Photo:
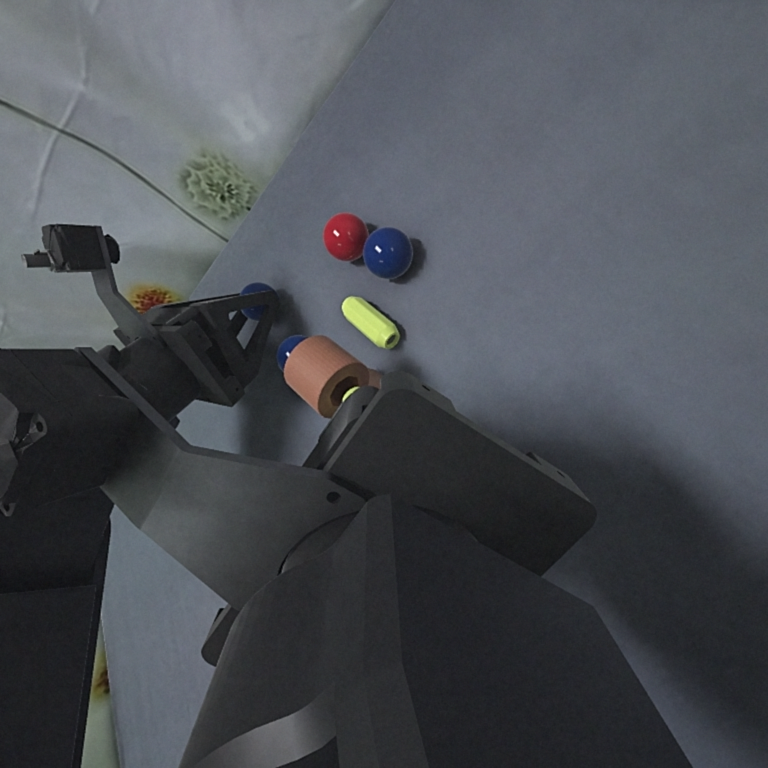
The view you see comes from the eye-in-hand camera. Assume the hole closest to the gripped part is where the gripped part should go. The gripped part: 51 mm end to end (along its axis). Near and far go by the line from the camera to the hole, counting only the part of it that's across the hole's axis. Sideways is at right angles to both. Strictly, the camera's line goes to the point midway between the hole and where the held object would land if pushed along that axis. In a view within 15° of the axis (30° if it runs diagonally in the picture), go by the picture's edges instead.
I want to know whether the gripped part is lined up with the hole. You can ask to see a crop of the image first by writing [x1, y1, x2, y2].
[300, 330, 400, 430]
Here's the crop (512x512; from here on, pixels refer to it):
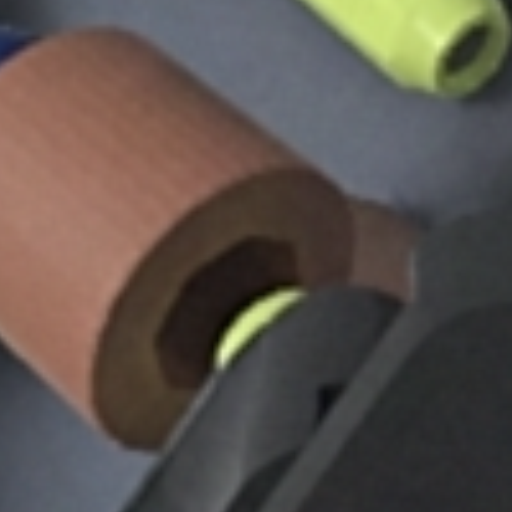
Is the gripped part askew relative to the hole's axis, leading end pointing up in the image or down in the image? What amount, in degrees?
up, 6°
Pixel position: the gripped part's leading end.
(269, 339)
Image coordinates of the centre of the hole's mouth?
(229, 314)
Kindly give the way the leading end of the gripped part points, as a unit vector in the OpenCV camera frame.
[-0.59, -0.59, 0.54]
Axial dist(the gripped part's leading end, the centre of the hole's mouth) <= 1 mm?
no
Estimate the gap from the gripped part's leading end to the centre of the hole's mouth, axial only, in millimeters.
5.1 mm
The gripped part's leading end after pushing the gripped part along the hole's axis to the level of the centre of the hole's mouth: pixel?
(240, 314)
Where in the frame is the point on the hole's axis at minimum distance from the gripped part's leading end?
(259, 339)
